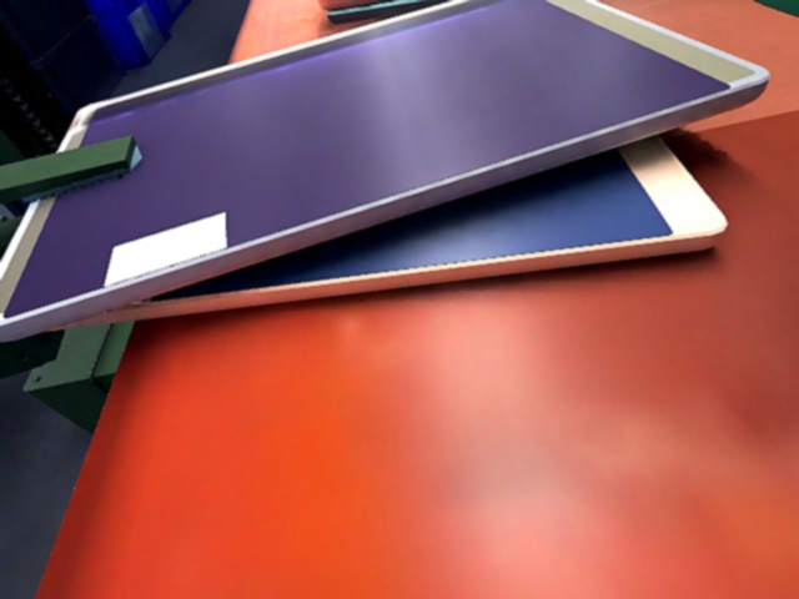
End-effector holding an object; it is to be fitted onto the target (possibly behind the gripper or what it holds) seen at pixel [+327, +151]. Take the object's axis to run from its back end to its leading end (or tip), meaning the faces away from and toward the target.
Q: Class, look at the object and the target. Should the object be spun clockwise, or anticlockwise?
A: clockwise
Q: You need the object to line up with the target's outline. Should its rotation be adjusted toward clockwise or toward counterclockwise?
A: It should be adjusted toward clockwise.
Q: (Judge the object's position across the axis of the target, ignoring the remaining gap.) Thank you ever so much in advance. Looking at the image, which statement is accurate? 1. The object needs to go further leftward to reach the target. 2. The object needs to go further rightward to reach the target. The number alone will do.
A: 1
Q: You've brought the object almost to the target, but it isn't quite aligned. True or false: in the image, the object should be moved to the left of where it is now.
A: True
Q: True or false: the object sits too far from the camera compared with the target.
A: True
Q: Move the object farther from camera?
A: No
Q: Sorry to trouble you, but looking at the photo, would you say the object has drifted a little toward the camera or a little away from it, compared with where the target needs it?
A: away
